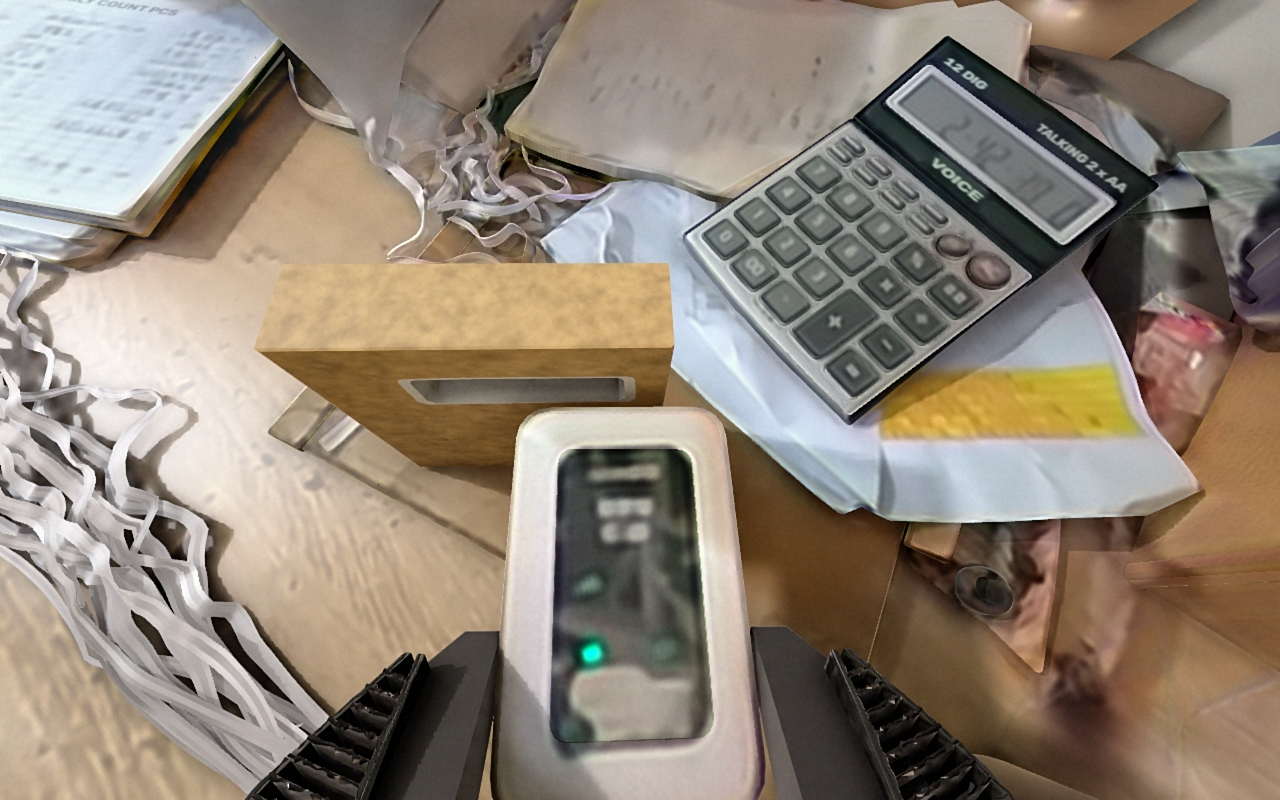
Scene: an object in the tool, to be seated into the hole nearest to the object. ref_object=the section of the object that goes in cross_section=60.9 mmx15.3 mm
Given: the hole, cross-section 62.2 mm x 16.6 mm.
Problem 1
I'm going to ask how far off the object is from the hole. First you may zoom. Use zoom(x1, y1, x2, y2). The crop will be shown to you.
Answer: zoom(210, 80, 930, 800)
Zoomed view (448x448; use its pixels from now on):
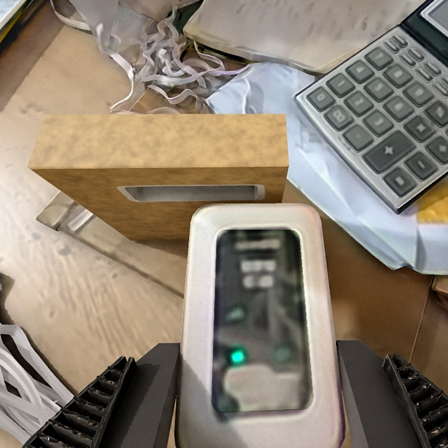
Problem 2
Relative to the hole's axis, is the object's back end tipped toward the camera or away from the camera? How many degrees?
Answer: Away, 2°
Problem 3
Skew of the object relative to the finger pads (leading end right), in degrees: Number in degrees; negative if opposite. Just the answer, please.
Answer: -1
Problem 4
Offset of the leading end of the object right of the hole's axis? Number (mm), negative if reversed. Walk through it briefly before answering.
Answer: Leading end at x=256, y=206, hole at x=194, y=193
Gap along the axis ≈ 6.2 mm
Pushed straight in, it lands at x=255, y=195
Its miss has a component of 61.2 px right
Scale that way ≈ 2.04 px/mm
Offset = 61.2 / 2.04 = 30.0 mm
Answer: 30.0
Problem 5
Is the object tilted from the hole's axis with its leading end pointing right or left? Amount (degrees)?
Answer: 0°
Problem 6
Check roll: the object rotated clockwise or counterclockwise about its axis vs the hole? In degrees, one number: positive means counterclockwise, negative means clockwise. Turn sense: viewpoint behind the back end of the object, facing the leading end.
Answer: 0
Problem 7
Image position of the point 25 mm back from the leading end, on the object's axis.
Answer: x=256, y=257
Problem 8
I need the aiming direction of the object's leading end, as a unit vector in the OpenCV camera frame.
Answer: [-0.03, -0.92, 0.38]
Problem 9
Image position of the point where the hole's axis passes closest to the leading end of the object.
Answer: x=193, y=205
